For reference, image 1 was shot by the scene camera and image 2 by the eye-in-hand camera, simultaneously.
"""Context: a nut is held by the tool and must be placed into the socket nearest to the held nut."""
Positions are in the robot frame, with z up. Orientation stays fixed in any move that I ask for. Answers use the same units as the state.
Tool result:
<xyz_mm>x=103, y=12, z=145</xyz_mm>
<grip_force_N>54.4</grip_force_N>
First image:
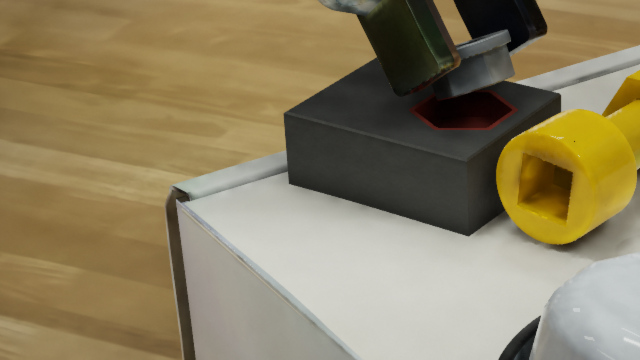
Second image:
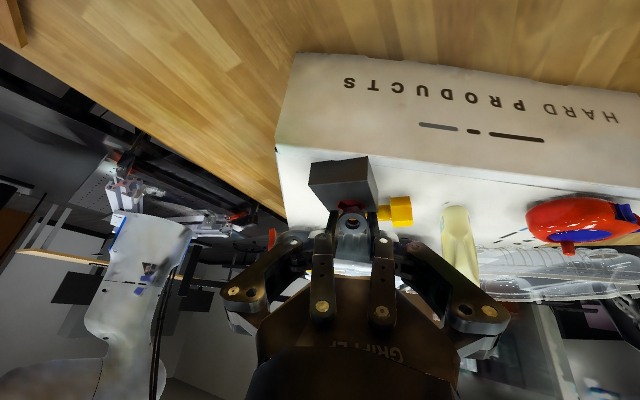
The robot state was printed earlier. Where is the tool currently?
x=103, y=12, z=145
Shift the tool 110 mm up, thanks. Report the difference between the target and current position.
x=0, y=0, z=110
